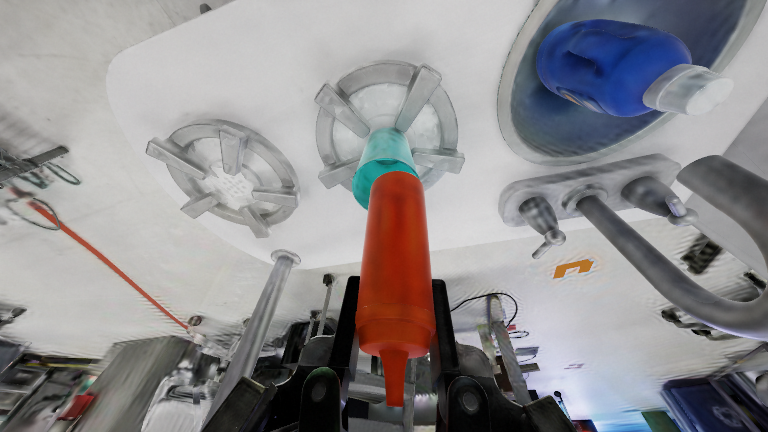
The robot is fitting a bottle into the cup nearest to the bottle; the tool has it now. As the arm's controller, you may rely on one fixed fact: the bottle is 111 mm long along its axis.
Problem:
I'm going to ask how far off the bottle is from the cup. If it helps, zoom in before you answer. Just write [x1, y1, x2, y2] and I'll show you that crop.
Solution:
[220, 62, 590, 432]
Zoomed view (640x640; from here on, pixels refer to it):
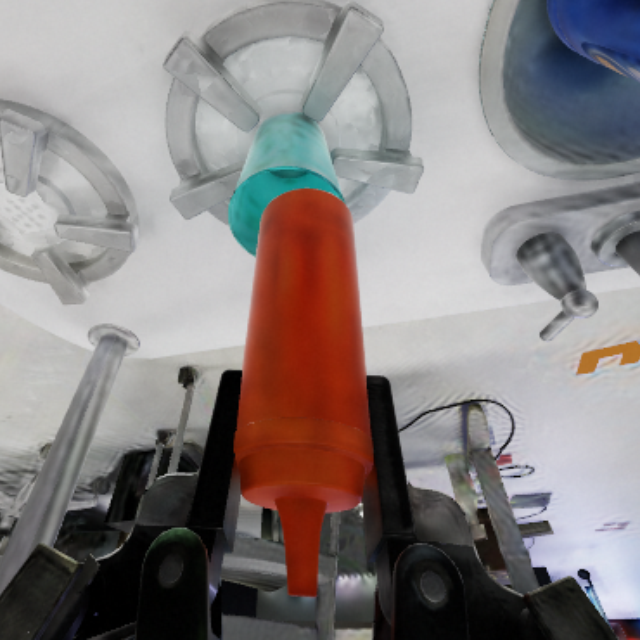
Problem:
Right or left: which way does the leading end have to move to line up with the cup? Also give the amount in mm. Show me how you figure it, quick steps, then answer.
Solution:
Leading end at x=306, y=225, cup at x=287, y=221
Gap along the axis ≈ 6.9 mm
Pushed straight in, it lands at x=306, y=214
Its miss has a component of 18.8 px right
Scale that way ≈ 2.47 px/mm
Offset = 18.8 / 2.47 = 7.6 mm
Final answer: Left, 7.6 mm
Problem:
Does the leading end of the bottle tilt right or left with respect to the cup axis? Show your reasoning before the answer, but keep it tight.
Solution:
Leading end at x=306, y=225
50 mm back along its center line: x=304, y=332
If it were straight, that would be at x=309, y=326
The difference has a component of 4.7 px left
At about 3.37 px/mm, that's 4.7 / 3.37 = 1.4 mm
Its rear end leans asin(1.4 / 50) = 2° that way, so its leading end points right
Final answer: Right
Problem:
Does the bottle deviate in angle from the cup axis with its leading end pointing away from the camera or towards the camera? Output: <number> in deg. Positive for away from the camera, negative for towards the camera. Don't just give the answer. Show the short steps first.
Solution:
Leading end at x=306, y=225
50 mm back along its center line: x=304, y=332
If it were straight, that would be at x=309, y=326
The difference has a component of 6.6 px away from the camera
At about 2.12 px/mm, that's 6.6 / 2.12 = 3.1 mm
Its rear end leans asin(3.1 / 50) = 4° that way, so its leading end points towards the camera
Final answer: -4
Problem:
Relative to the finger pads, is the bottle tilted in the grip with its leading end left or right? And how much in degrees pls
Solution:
0 degrees
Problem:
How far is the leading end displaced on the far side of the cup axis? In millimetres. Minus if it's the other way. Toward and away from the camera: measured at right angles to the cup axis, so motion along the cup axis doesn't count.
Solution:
-3.1
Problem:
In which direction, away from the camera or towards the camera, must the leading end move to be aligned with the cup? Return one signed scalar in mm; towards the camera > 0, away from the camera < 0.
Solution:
-3.1
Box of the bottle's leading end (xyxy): [260, 186, 353, 257]
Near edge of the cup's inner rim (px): x=286, y=169
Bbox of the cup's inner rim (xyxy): [231, 170, 343, 262]
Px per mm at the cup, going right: 2.5
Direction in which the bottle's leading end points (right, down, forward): [0.05, -0.72, 0.69]
